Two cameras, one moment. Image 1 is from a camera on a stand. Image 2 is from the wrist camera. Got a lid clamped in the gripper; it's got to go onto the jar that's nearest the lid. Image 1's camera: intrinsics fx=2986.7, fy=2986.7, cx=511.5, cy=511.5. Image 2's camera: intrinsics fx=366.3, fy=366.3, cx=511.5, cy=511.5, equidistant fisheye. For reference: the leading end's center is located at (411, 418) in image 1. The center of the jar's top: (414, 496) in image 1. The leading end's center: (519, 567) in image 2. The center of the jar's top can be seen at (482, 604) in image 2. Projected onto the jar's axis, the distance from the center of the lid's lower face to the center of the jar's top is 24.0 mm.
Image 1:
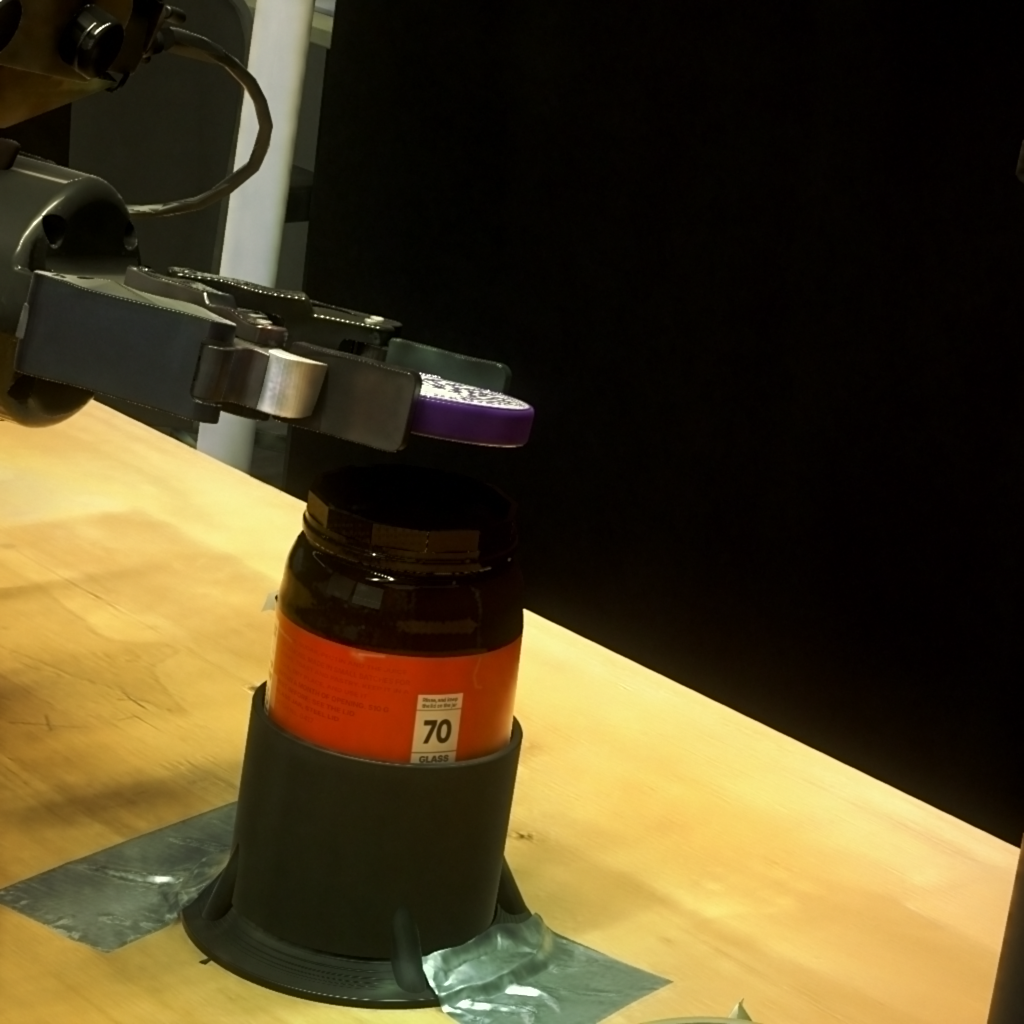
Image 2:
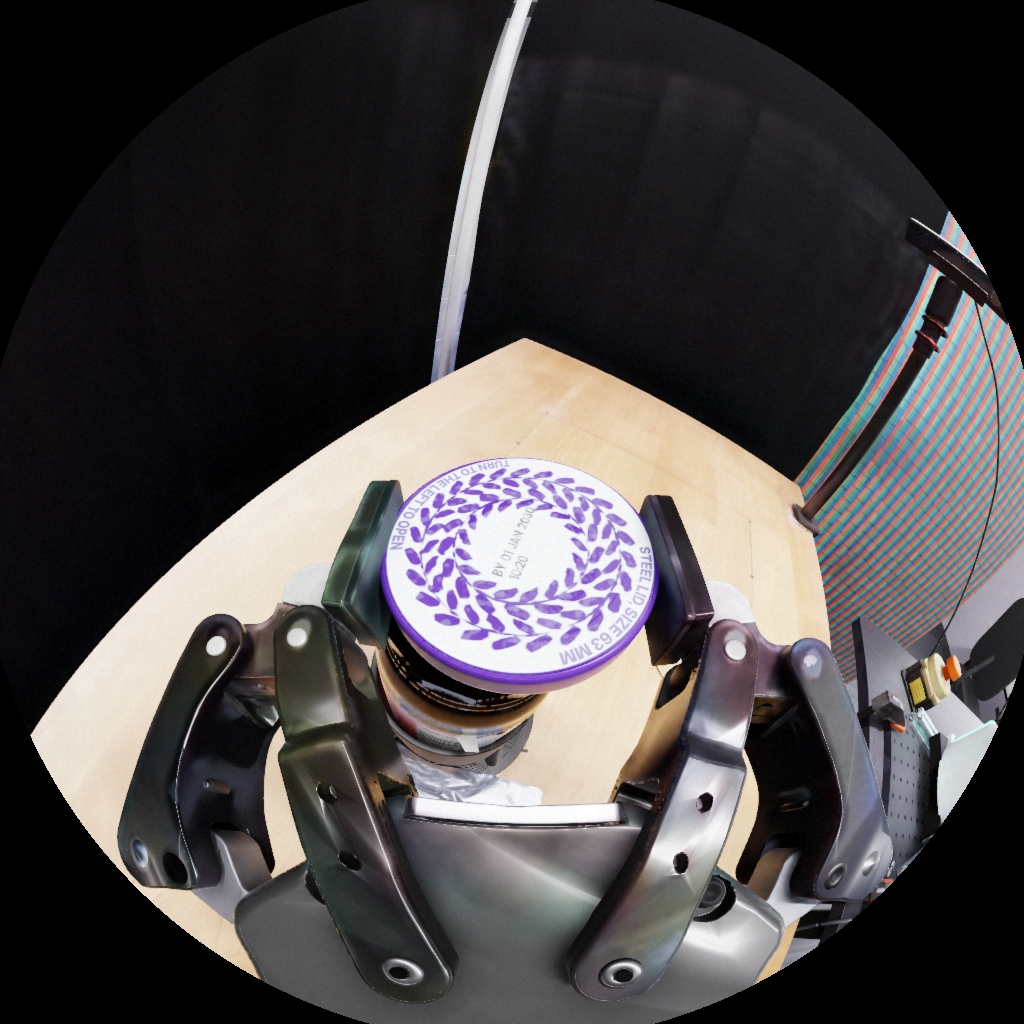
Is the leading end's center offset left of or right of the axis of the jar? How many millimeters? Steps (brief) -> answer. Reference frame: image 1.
Leading end at (411, 418), jar at (414, 496)
Gap along the axis ≈ 24.0 mm
Pushed straight on, it lands at (402, 500)
Its miss has a component of 11.9 px left
Scale that way ≈ 3.55 px/mm
Offset = 11.9 / 3.55 = 3.4 mm
=> 3.4 mm left

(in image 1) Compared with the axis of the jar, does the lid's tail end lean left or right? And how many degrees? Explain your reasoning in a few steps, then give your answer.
Leading end at (411, 418)
10 mm back along its center line: (418, 383)
If it were straight, that would be at (415, 384)
The difference has a component of 3.4 px right
At about 3.6 px/mm, that's 3.4 / 3.6 = 0.9 mm
Its tail end leans asin(0.9 / 10) = 5° that way, so its leading end points left
=> 5° right

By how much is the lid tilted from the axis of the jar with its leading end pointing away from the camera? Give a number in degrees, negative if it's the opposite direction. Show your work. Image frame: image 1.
Leading end at (411, 418)
10 mm back along its center line: (418, 383)
If it were straight, that would be at (415, 384)
The difference has a component of 1.6 px farther from the camera
At about 0.97 px/mm, that's 1.6 / 0.97 = 1.6 mm
Its tail end leans asin(1.6 / 10) = 9° that way, so its leading end points closer to the camera
=> -9

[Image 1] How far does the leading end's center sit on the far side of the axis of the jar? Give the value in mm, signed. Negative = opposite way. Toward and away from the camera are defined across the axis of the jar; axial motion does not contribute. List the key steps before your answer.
Image 1: leading end at (411, 418), jar at (414, 496)
Image 2: leading end at (519, 567), jar at (482, 604)
Let g be the gap along the axis, d the offset away from image 1's camera, and s the offset to the right in image 1
s ≈ -3.3 mm
In image 1 it looks 21.4 mm out along the axis: 0.95 g + 0.31 d = 21.4
In image 2 it looks 5.9 mm across the axis (right is positive): -0.84 d - 0.55 s = 5.9
Solving: g = 24.1 mm, d = -4.9 mm
=> -4.9
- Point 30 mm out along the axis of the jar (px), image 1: (426, 394)
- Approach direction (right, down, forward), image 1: [-0.12, 0.94, 0.31]
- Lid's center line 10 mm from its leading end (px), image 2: (521, 541)
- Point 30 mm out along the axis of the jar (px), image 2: (502, 545)
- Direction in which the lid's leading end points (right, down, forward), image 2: [-0.03, 0.71, 0.71]
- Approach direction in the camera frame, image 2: [-0.22, 0.67, 0.71]
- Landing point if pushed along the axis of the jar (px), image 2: (500, 610)
